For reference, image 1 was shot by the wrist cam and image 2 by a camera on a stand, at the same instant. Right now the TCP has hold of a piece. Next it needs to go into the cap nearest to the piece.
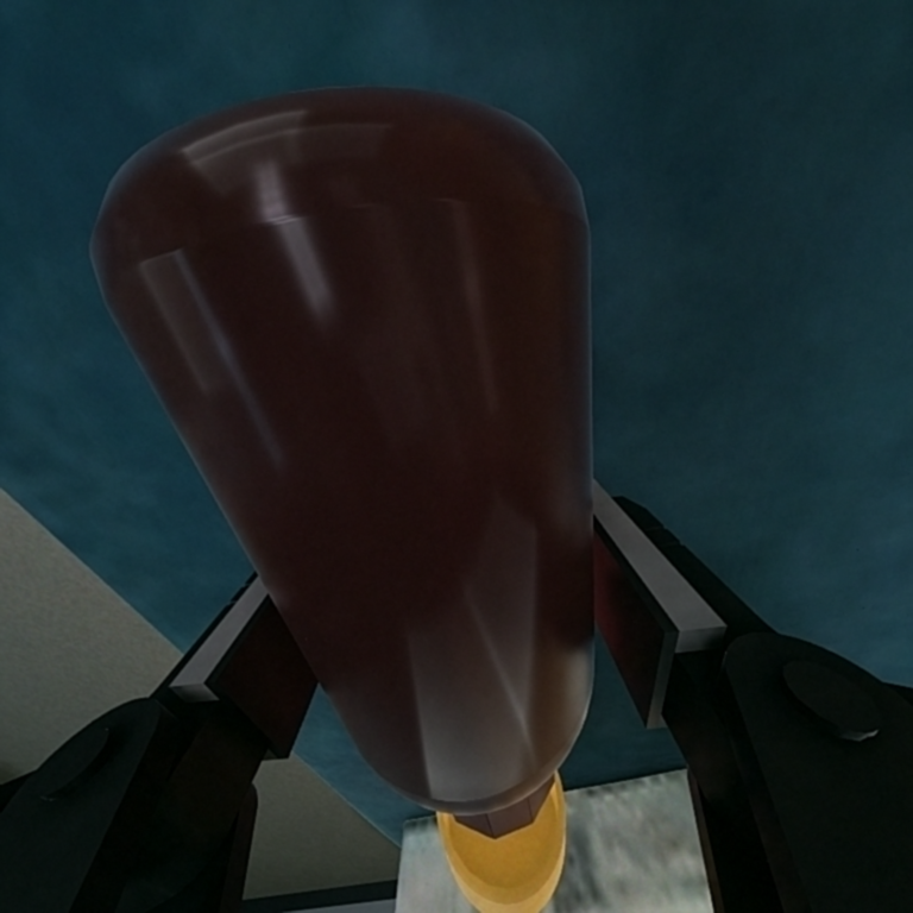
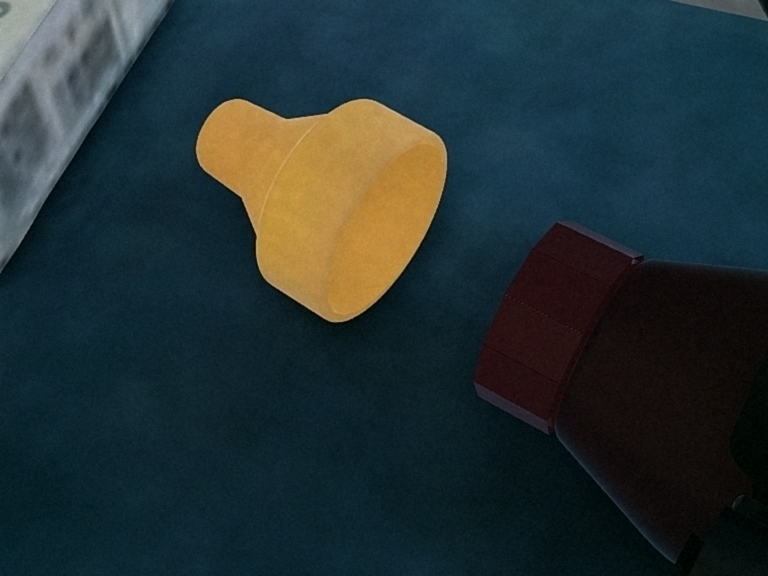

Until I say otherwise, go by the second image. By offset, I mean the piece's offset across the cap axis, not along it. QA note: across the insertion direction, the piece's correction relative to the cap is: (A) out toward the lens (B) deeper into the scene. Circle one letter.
B

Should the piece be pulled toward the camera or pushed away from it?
pushed

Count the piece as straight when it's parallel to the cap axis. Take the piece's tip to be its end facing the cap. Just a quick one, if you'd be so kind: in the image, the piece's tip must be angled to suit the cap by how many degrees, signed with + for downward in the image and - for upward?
-3°

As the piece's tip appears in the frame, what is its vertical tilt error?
Tip tilted down
